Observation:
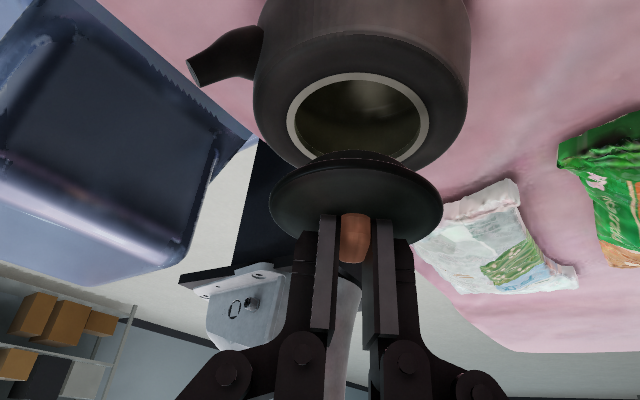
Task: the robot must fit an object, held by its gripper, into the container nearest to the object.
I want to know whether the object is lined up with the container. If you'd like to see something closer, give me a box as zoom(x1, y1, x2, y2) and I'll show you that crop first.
zoom(210, 30, 550, 370)
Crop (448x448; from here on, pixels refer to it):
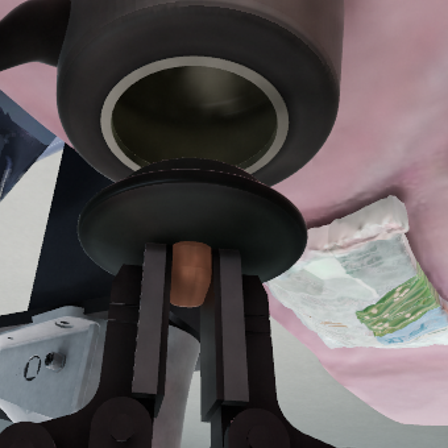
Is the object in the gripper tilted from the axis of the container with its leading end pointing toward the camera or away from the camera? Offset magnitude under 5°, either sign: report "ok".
ok
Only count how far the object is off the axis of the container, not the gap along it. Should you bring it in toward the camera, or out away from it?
Out away from it
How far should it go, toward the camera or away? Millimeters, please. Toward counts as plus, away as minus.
-2.7 mm
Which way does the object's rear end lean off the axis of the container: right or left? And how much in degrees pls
0°
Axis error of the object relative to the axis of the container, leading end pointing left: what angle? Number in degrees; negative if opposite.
0
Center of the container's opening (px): [192, 131]
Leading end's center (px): [191, 205]
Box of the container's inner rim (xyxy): [111, 66, 277, 181]
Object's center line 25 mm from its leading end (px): [188, 287]
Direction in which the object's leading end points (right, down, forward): [0.08, -0.85, 0.53]
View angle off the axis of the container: 48°
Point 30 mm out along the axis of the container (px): [188, 211]
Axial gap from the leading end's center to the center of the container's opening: 0.0299 m
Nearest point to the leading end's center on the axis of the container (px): [188, 210]
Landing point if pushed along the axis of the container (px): [195, 125]
